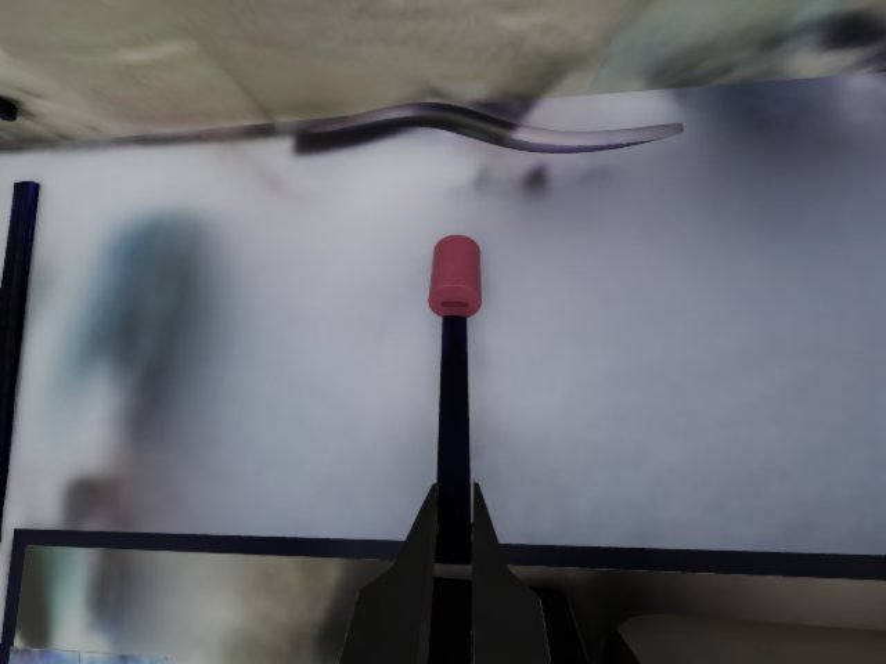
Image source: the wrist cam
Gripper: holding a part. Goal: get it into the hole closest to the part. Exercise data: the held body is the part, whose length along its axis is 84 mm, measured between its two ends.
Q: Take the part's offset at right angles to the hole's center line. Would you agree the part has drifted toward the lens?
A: No

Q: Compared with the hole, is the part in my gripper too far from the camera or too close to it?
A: It's too far from the camera.

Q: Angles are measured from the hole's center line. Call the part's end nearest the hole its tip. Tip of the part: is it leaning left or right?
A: Left.
